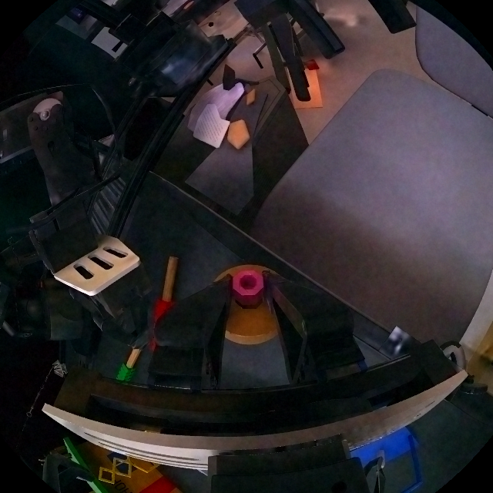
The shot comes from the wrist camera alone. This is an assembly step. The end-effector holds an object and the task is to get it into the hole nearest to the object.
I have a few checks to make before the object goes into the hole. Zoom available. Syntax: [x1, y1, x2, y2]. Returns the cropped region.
[180, 250, 280, 350]
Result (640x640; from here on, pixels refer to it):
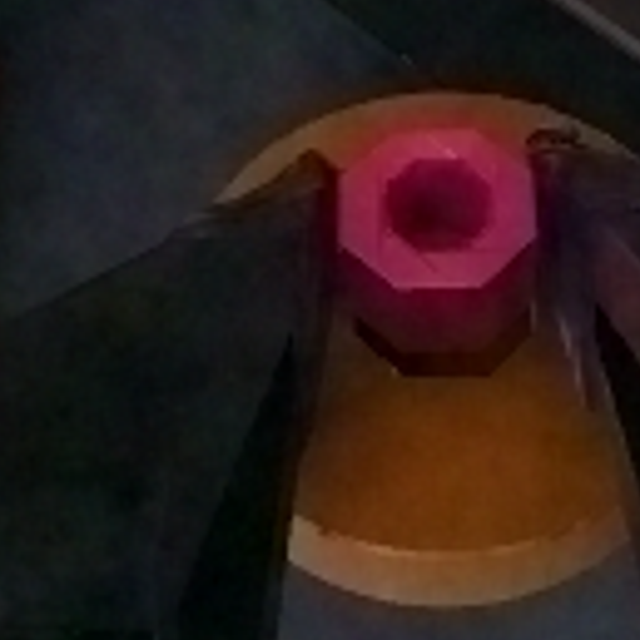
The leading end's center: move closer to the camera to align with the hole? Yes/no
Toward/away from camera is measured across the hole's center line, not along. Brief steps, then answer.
Leading end at [439, 274], hole at [444, 299]
Gap along the axis ≈ 8.2 mm
Pushed straight in, it lands at [440, 312]
Its miss has a component of 13.3 px closer to the camera
Scale that way ≈ 7.39 px/mm
Offset = 13.3 / 7.39 = 1.8 mm
Answer: No
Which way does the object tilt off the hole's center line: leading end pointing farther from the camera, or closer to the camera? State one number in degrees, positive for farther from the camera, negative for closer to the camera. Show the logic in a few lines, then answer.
If it were straight, the object would be seen about 33° from end-on
It's seen about 33° from end-on
Its rear end leans 33 - 33 = 0°
Answer: 0
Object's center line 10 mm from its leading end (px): [437, 222]
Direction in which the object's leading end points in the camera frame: [0.02, 0.71, 0.70]
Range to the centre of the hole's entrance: 16.0 cm
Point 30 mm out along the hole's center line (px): [440, 137]
